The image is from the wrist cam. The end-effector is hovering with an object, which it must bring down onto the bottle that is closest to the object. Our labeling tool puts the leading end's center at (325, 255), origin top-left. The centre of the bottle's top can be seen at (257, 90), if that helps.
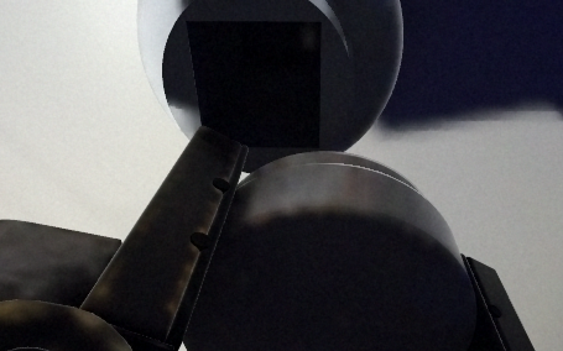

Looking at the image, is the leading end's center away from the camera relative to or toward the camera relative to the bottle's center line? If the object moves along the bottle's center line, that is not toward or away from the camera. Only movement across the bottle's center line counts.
away
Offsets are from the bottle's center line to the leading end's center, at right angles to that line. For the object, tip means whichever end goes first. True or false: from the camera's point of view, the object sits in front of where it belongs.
False
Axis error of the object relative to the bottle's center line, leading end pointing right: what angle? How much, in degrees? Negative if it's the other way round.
1
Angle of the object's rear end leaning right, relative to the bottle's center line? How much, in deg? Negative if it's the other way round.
-1
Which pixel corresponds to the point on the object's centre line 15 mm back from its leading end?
(323, 324)
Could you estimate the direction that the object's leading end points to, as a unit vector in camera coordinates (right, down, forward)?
[0.04, -0.60, 0.80]
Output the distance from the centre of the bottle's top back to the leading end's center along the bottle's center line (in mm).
19 mm
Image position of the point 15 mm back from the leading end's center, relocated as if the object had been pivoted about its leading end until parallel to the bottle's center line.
(326, 324)
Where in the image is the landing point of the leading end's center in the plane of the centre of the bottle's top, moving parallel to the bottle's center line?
(324, 194)
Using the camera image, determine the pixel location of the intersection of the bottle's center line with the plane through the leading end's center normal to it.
(242, 136)
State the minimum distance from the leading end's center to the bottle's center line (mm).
23 mm
